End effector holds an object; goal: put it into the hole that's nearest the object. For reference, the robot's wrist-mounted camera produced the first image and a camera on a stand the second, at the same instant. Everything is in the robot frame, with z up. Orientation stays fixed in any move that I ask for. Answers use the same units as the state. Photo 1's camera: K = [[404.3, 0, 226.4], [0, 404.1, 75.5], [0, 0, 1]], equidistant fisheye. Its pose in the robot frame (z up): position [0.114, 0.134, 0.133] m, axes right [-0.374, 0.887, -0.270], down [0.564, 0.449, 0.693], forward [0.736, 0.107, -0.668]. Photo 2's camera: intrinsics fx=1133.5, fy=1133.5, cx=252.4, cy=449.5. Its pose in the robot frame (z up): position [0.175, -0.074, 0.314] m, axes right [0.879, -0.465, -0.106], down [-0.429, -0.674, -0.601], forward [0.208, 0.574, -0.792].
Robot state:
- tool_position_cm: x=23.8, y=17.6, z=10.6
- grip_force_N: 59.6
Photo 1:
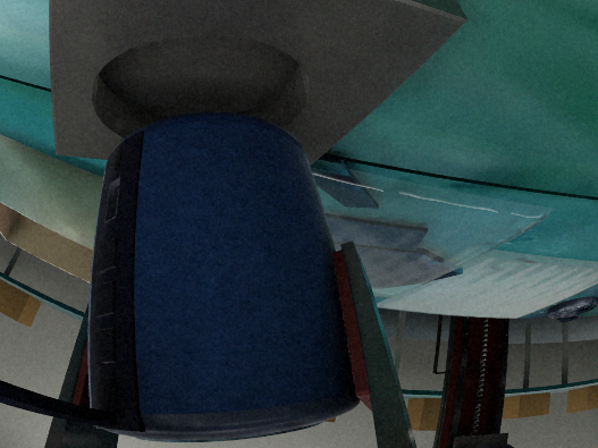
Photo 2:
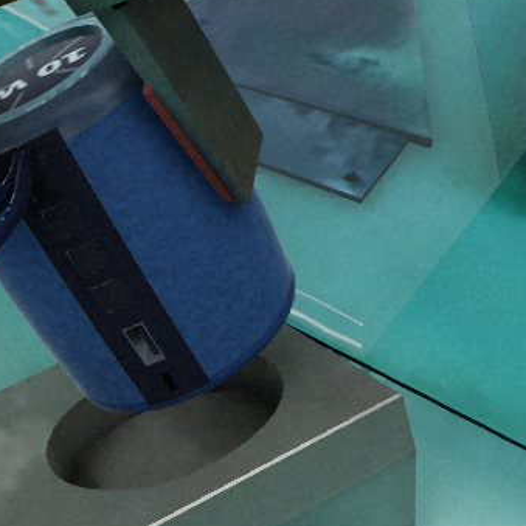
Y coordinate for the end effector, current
17.6
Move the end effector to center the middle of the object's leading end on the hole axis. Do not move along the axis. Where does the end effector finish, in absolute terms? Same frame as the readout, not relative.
x=22.1, y=16.9, z=10.9
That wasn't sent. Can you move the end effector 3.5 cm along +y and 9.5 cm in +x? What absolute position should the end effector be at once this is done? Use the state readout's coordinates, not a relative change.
x=33.3, y=21.1, z=10.6
